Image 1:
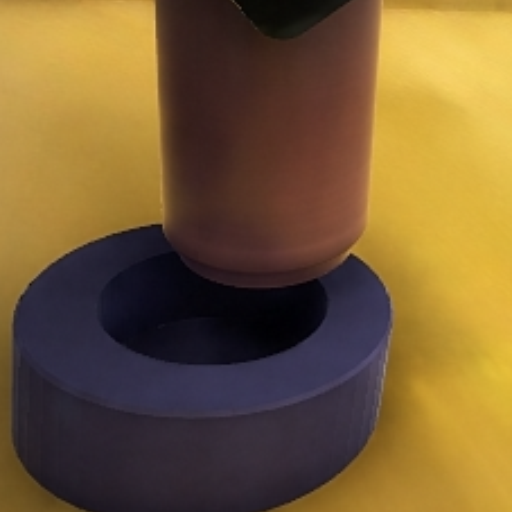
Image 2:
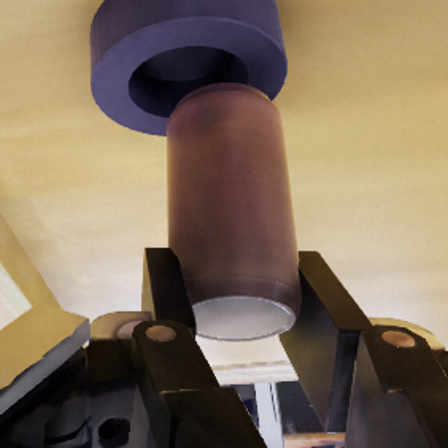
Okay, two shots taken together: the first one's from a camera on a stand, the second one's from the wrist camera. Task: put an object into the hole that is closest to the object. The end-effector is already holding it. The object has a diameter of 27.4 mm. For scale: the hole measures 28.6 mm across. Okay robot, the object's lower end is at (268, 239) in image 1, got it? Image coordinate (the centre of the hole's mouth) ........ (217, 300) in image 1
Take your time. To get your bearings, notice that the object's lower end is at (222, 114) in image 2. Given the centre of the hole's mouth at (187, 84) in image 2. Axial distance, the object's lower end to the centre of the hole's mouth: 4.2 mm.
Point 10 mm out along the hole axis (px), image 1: (223, 234)
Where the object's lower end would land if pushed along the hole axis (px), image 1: (265, 264)
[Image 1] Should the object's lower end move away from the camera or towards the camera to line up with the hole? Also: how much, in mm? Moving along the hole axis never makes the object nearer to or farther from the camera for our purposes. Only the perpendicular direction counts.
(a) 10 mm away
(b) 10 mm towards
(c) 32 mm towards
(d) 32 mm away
b
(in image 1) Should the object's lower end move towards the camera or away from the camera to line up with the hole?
Towards
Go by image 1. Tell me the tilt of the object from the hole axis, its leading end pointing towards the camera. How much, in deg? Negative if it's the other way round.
-4.0
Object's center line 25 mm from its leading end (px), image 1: (271, 81)
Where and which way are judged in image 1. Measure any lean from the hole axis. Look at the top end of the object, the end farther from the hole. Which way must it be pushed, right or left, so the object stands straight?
Right
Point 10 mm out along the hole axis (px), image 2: (191, 119)
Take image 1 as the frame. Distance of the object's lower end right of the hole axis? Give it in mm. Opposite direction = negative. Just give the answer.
6
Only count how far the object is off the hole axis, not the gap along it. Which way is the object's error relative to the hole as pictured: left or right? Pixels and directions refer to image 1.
Right
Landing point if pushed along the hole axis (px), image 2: (221, 100)
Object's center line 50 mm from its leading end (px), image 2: (234, 302)
